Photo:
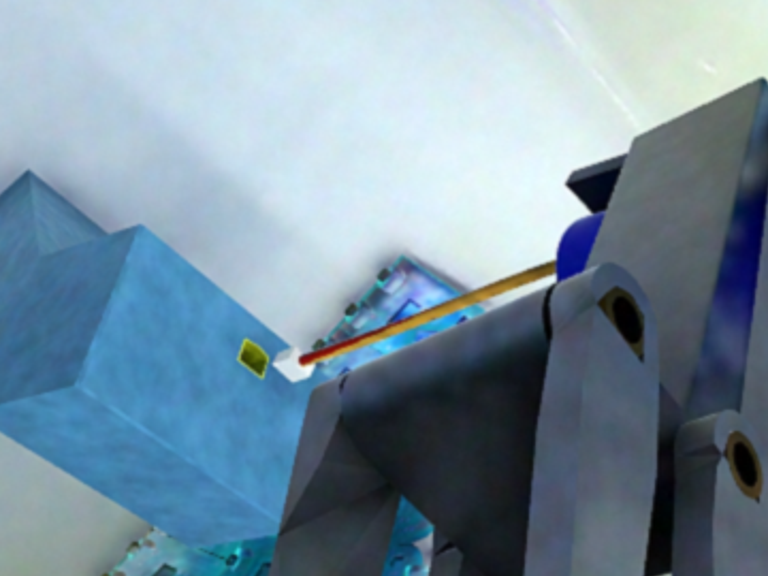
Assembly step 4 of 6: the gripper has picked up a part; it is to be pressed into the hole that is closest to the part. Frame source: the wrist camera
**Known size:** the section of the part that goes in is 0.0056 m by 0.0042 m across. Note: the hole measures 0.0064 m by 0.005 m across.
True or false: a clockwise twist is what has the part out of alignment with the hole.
True

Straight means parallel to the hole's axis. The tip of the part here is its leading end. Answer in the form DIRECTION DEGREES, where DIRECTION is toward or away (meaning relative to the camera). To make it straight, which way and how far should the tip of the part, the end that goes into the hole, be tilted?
toward 12.0

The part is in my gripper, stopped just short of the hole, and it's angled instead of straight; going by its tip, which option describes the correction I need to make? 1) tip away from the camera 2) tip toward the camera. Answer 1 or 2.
2

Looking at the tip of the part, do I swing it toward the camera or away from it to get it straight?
Toward

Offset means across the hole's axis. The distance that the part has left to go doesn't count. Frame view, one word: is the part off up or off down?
down

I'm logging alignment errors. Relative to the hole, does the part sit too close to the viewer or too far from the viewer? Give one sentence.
It sits too far from the viewer.

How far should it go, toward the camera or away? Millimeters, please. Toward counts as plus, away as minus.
+1.7 mm
